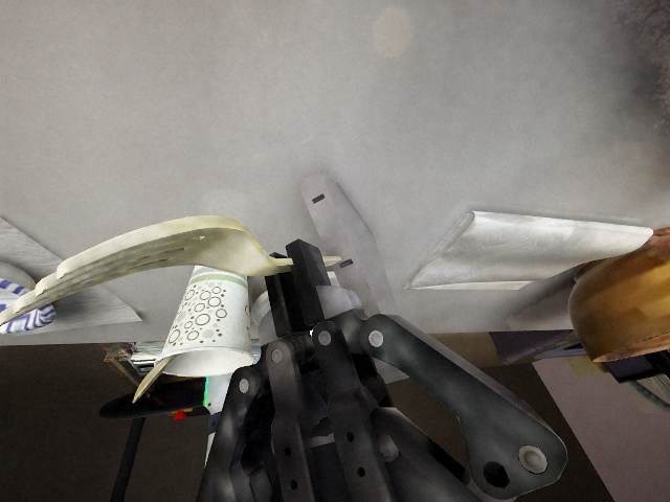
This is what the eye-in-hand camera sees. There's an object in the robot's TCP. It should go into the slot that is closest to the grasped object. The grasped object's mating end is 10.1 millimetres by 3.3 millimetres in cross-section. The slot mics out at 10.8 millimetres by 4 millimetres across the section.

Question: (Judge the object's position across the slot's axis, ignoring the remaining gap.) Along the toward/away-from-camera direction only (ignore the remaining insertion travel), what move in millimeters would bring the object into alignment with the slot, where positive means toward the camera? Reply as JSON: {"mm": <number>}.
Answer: {"mm": 3.9}
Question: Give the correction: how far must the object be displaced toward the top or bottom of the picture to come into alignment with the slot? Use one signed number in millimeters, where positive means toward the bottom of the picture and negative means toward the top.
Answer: +3.0 mm
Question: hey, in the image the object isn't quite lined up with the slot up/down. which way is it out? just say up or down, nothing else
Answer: up
